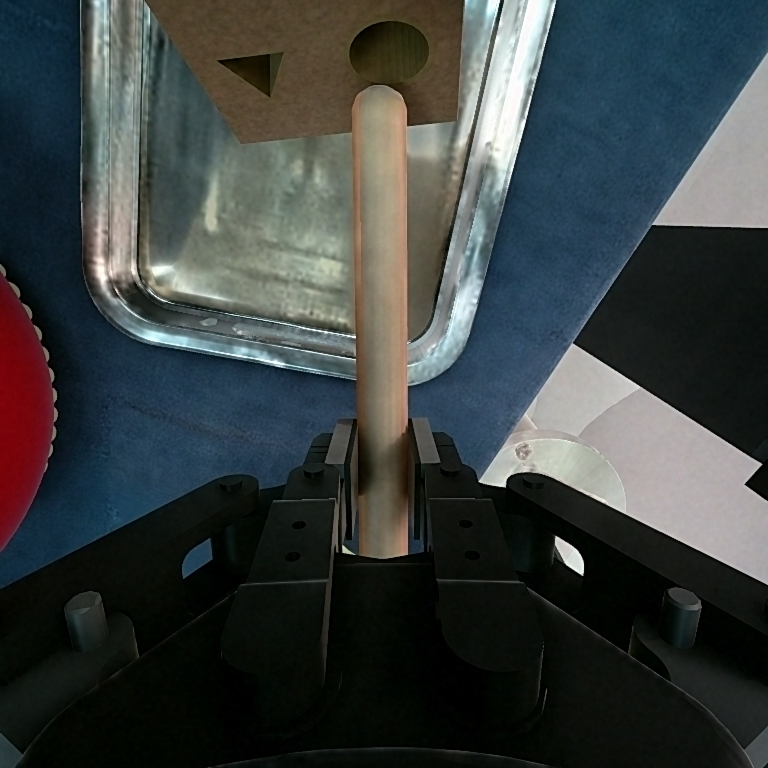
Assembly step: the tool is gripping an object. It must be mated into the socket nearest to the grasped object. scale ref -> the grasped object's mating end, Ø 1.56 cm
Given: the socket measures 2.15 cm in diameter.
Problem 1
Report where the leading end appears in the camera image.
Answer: (379, 91)
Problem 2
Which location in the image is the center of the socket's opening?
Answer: (389, 55)
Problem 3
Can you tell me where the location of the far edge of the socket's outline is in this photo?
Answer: (389, 84)
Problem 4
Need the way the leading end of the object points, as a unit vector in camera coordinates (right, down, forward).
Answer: [-0.01, -0.99, -0.13]
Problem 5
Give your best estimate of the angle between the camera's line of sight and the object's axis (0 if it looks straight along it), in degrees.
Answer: 67
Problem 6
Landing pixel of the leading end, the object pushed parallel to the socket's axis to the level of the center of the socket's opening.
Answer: (378, 75)
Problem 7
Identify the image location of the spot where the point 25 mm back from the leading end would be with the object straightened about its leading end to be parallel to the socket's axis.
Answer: (382, 174)
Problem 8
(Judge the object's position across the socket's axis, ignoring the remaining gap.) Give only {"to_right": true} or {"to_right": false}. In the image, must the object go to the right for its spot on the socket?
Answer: {"to_right": true}
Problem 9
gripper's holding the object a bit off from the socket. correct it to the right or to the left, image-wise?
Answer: to the right
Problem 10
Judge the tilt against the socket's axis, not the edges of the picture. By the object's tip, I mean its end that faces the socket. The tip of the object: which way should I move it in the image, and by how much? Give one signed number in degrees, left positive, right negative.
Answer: 2°
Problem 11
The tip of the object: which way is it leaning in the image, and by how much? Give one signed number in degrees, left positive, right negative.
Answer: -2°
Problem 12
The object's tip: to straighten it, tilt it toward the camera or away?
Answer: Away, by 14°.
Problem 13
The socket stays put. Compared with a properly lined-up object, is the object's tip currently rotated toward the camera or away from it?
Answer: The tip is rotated 14° toward the camera.
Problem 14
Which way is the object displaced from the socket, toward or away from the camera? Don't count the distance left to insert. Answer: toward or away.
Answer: away
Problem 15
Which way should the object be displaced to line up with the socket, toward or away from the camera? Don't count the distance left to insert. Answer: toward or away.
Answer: toward
